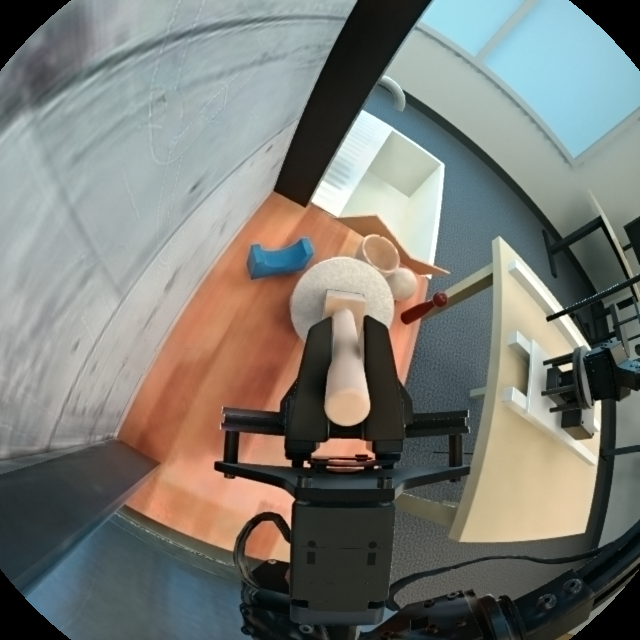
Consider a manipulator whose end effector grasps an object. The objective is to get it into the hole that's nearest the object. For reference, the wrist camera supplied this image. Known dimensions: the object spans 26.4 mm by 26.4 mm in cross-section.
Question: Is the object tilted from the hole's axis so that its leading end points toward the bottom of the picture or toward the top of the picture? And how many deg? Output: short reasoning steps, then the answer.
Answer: Leading end at (342, 308)
50 mm back along its center line: (344, 324)
If it were straight, that would be at (344, 325)
The difference has a component of 1.0 px toward the top of the picture
At about 1.63 px/mm, that's 1.0 / 1.63 = 0.6 mm
Its rear end leans asin(0.6 / 50) = 1° that way, so its leading end points toward the bottom of the picture
=> 1° down
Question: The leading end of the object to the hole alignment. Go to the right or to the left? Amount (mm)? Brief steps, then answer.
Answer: Leading end at (342, 308), hole at (342, 310)
Gap along the axis ≈ 1.6 mm
Pushed straight in, it lands at (341, 308)
Its miss has a component of 0.8 px to the left
Scale that way ≈ 1.29 px/mm
Offset = 0.8 / 1.29 = 0.6 mm
=> 0.6 mm right
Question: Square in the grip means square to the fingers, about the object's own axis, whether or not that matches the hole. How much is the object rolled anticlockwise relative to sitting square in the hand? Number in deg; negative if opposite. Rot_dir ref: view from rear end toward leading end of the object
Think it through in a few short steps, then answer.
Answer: Across its leading end, its midline runs from (324, 306) to (359, 311)
Square in the fingers, that would run from (324, 308) to (359, 308)
So it's rolled about 8° clockwise
=> -8
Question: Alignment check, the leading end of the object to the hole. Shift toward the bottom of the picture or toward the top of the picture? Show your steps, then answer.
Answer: Leading end at (342, 308), hole at (342, 310)
Gap along the axis ≈ 1.6 mm
Pushed straight in, it lands at (341, 308)
Its miss has a component of 2.2 px toward the top of the picture
Scale that way ≈ 1.27 px/mm
Offset = 2.2 / 1.27 = 1.7 mm
=> down
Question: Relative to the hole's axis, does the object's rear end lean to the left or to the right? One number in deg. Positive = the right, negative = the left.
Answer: 0
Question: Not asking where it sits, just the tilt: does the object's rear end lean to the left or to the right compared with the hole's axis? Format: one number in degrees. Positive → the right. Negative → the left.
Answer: 0
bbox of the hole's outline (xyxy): [320, 288, 364, 331]
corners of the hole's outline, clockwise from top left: (326, 288), (364, 294), (358, 331), (320, 326)
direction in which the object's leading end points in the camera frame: [0.05, -0.23, 0.97]
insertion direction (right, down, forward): [0.05, -0.24, 0.97]
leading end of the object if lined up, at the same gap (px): (342, 310)
